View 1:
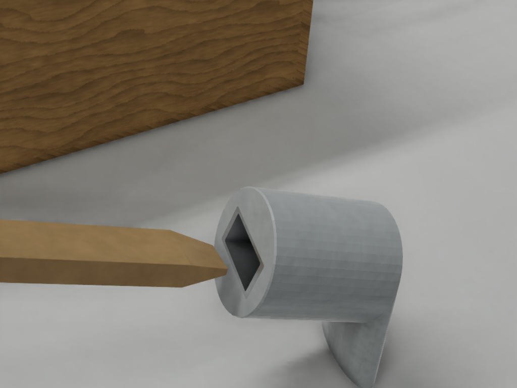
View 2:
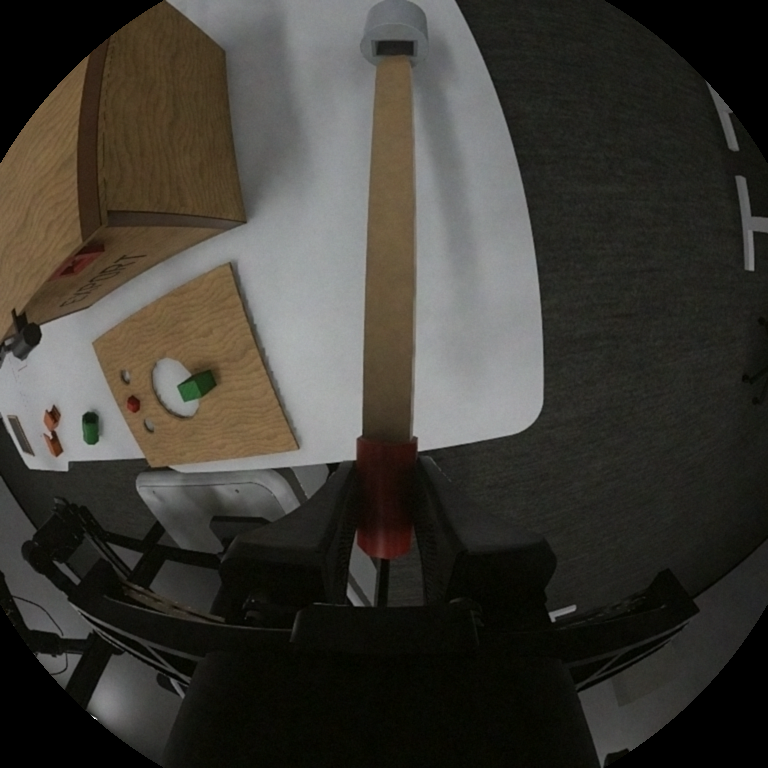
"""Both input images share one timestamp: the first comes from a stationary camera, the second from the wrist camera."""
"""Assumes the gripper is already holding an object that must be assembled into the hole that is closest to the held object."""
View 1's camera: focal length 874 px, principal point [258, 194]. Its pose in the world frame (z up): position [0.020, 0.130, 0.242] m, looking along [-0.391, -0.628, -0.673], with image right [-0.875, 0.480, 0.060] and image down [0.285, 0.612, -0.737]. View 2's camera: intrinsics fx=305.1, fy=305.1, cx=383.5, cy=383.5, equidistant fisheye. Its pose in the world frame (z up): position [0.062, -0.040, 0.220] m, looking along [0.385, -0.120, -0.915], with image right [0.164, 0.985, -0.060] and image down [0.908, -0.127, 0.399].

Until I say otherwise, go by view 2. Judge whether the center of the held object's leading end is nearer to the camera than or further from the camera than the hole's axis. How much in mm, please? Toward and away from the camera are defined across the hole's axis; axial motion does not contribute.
3.9 mm further
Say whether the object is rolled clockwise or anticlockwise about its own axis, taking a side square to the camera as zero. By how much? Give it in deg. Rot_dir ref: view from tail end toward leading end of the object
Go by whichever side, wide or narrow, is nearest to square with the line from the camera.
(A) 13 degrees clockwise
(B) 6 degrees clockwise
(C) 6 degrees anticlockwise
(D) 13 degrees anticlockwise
D
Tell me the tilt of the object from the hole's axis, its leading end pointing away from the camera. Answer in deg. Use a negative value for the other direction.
0
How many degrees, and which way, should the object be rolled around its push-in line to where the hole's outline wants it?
11° clockwise.
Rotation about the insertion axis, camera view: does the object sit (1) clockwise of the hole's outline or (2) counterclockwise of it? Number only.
2
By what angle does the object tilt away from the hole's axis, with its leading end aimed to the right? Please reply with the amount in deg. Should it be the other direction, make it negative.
-1
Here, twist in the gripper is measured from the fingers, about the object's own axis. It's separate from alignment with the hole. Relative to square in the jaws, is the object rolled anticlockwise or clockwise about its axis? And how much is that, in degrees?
13 degrees anticlockwise
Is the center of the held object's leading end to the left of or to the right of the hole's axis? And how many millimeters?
0.3 mm right
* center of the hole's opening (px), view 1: [241, 251]
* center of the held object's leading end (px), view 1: [219, 260]
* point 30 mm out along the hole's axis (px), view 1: [145, 244]
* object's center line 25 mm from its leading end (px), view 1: [139, 256]
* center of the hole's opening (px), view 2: [394, 48]
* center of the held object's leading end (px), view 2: [394, 57]
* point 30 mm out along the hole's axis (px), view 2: [392, 73]
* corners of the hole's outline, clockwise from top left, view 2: [374, 41], [413, 41], [413, 55], [376, 55]
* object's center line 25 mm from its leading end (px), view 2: [394, 79]
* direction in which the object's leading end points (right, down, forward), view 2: [0.02, -1.00, -0.07]
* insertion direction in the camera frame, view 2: [0.05, -1.00, -0.06]
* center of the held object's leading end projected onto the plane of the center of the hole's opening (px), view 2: [394, 53]
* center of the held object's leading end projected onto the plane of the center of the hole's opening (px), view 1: [236, 261]
